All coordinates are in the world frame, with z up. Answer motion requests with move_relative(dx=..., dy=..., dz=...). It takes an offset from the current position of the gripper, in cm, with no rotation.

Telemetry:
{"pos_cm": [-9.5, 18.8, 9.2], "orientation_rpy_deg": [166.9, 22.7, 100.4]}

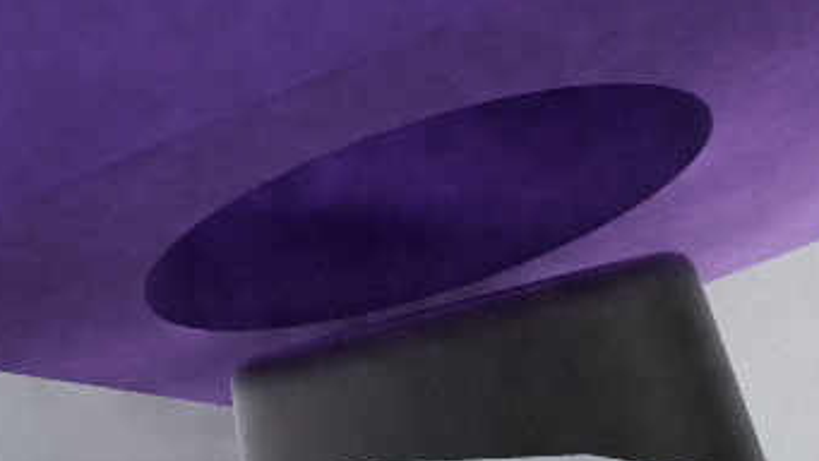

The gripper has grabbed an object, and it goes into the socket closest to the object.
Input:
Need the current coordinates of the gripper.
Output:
[-9.5, 18.8, 9.2]
